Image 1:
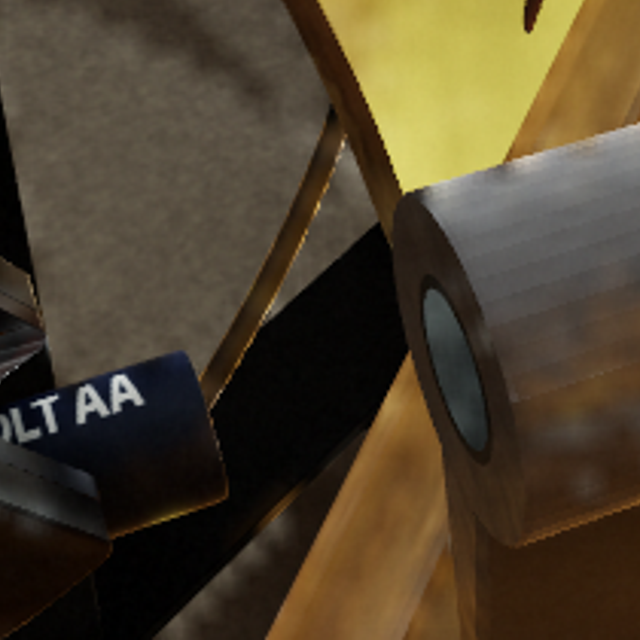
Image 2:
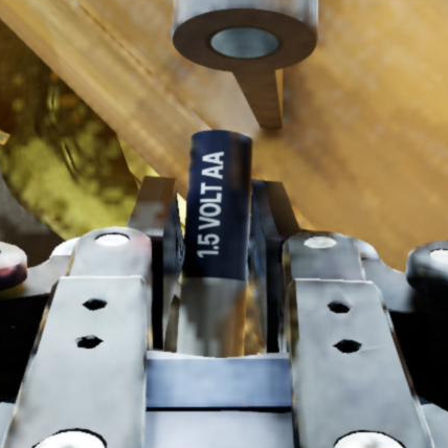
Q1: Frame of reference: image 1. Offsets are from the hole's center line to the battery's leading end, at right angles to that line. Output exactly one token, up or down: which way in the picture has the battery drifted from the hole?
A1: up
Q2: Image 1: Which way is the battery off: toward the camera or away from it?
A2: Away from the camera, 5 mm.
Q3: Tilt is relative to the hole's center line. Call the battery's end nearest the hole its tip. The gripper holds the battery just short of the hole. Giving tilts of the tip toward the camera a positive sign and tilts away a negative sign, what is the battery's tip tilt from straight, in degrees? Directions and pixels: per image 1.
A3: +3°
